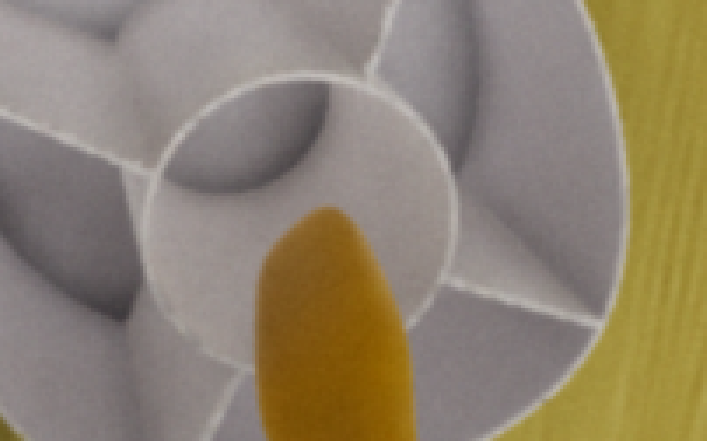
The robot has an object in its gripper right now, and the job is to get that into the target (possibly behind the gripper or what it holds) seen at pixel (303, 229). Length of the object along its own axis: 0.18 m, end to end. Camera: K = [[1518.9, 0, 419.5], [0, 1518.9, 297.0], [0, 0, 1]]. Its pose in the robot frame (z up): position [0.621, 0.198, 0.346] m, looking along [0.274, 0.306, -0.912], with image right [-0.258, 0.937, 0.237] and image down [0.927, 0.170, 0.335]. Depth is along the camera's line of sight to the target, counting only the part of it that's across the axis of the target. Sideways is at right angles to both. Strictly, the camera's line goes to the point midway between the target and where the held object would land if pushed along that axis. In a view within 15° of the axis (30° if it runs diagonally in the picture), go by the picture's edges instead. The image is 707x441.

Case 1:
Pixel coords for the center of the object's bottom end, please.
[305, 233]
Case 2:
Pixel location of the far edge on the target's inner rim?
[371, 350]
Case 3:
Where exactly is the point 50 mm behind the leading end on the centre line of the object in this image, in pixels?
[336, 389]
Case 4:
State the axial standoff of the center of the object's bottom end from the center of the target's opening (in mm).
2.8 mm
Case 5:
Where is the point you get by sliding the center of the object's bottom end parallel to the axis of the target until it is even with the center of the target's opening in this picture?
[302, 228]
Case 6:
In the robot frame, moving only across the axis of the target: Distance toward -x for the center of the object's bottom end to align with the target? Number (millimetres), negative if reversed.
-0.2
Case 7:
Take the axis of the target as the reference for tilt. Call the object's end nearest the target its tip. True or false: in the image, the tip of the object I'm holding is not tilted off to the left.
True
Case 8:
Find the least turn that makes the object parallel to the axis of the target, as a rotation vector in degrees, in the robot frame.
[-3, -7, 0]
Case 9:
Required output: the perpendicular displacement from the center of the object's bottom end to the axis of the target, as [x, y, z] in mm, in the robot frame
[0.2, 0.3, 0.0]
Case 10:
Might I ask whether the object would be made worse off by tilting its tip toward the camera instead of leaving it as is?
Yes
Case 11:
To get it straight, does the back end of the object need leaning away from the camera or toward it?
Toward the camera
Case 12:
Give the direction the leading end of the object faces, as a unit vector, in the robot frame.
[-0.13, 0.06, -0.99]
